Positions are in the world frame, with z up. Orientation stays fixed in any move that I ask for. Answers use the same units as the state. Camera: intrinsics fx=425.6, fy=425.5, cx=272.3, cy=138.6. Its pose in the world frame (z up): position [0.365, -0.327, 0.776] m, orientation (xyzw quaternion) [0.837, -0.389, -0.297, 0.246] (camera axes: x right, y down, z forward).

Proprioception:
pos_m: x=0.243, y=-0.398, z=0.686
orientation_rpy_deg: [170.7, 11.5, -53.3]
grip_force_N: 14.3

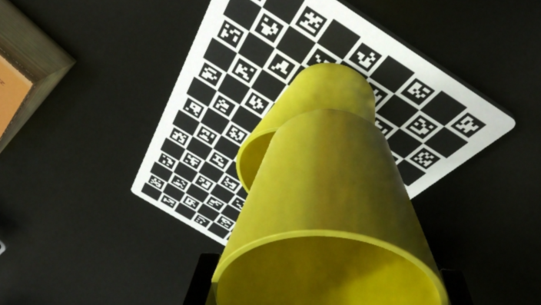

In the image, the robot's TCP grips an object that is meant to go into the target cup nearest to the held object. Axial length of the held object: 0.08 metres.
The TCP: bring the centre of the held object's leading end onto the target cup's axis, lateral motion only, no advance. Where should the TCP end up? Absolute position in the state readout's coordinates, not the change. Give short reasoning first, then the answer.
Now at x=0.243, y=-0.398, z=0.686
Move by x=-0.033, y=-0.005, z=0.000
x: 0.243 - 0.033 = 0.210
y: -0.398 - 0.005 = -0.403
z: 0.686 + 0.000 = 0.686
Answer: x=0.210, y=-0.403, z=0.686
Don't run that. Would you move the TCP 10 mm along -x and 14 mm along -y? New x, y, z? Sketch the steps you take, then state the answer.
Now at x=0.243, y=-0.398, z=0.686
Move by x=-0.010, y=-0.014, z=0.000
x: 0.243 - 0.010 = 0.233
y: -0.398 - 0.014 = -0.412
z: 0.686 + 0.000 = 0.686
Answer: x=0.233, y=-0.412, z=0.686
